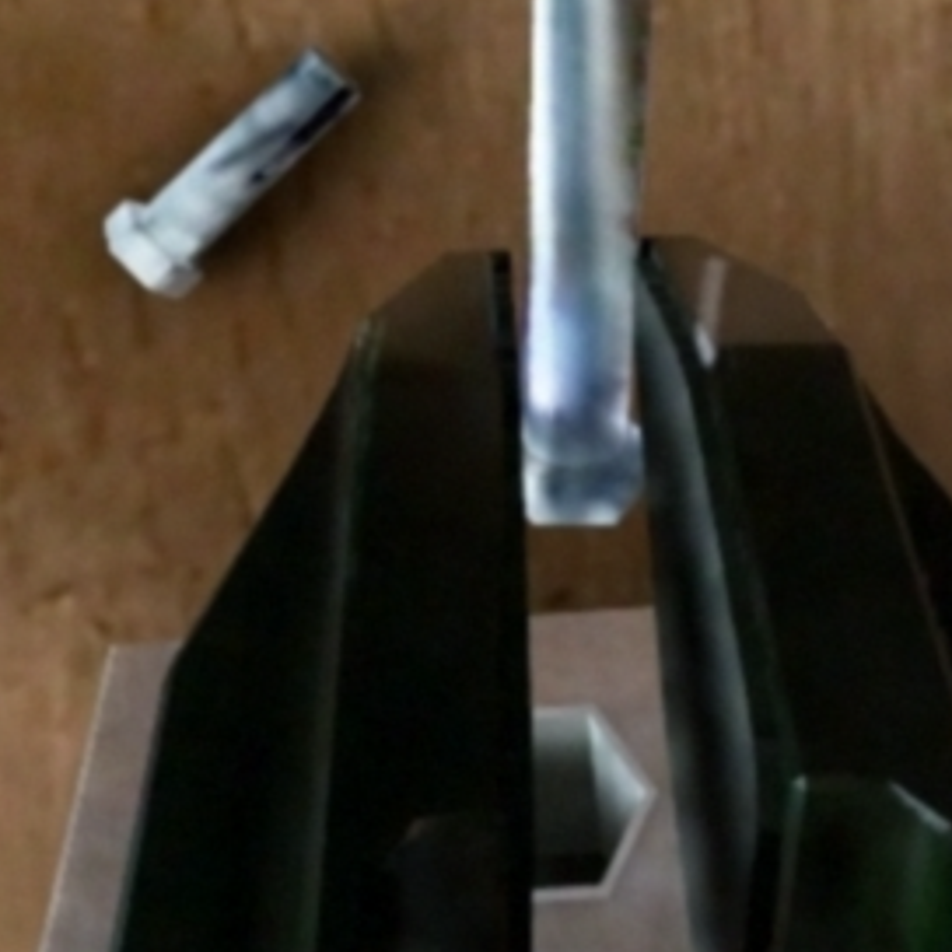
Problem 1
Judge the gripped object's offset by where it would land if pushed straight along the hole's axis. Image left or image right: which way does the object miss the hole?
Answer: Image right
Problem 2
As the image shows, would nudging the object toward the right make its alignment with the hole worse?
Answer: Yes
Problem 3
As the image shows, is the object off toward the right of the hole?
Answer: Yes
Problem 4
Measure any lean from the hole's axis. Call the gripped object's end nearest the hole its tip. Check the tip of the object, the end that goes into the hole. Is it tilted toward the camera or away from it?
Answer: Toward the camera
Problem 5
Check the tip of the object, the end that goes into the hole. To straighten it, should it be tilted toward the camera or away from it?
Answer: Away from it
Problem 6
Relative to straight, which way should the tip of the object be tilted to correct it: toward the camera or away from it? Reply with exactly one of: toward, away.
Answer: away
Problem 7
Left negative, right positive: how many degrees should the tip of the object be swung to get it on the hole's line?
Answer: 7°
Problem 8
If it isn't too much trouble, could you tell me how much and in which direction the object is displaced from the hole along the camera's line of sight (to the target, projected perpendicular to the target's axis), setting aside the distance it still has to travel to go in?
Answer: 2.6 mm away from the camera
